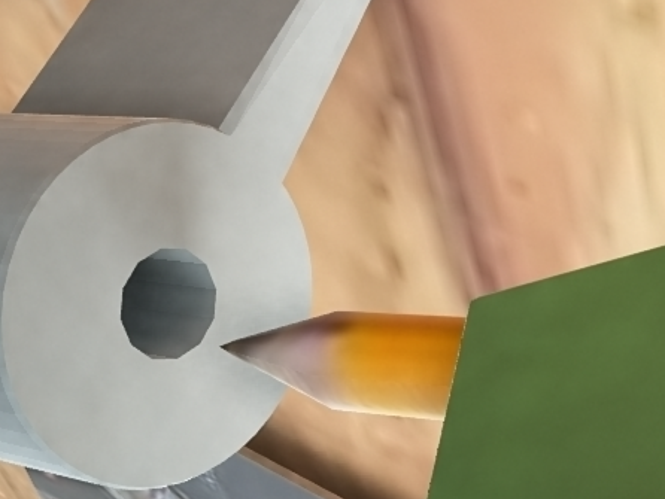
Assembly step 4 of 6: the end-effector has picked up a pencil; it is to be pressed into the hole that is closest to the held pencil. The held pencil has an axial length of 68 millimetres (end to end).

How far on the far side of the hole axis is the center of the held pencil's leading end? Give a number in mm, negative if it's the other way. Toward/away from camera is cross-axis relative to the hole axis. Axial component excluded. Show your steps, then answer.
Leading end at [219, 346], hole at [169, 303]
Gap along the axis ≈ 4.3 mm
Pushed straight in, it lands at [184, 341]
Its miss has a component of 21.6 px away from the camera
Scale that way ≈ 10.85 px/mm
Offset = 21.6 / 10.85 = 2.0 mm
Answer: 2.0
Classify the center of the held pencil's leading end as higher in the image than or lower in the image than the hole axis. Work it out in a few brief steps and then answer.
Leading end at [219, 346], hole at [169, 303]
Gap along the axis ≈ 4.3 mm
Pushed straight in, it lands at [184, 341]
Its miss has a component of 35.1 px down in the image
Scale that way ≈ 13.19 px/mm
Offset = 35.1 / 13.19 = 2.7 mm
Answer: lower
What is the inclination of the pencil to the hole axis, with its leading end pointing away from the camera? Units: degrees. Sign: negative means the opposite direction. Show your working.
Leading end at [219, 346]
20 mm back along its center line: [410, 360]
If it were straight, that would be at [402, 375]
The difference has a component of 6.3 px away from the camera
At about 10.58 px/mm, that's 6.3 / 10.58 = 0.6 mm
Its tail end leans asin(0.6 / 20) = 2° that way, so its leading end points towards the camera
Answer: -2
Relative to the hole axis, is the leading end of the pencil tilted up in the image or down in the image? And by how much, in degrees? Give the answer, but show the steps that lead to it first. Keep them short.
Leading end at [219, 346]
20 mm back along its center line: [410, 360]
If it were straight, that would be at [402, 375]
The difference has a component of 15.1 px up in the image
At about 14.68 px/mm, that's 15.1 / 14.68 = 1.0 mm
Its tail end leans asin(1.0 / 20) = 3° that way, so its leading end points down in the image
Answer: down, 3 degrees
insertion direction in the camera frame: [-0.80, -0.02, 0.60]
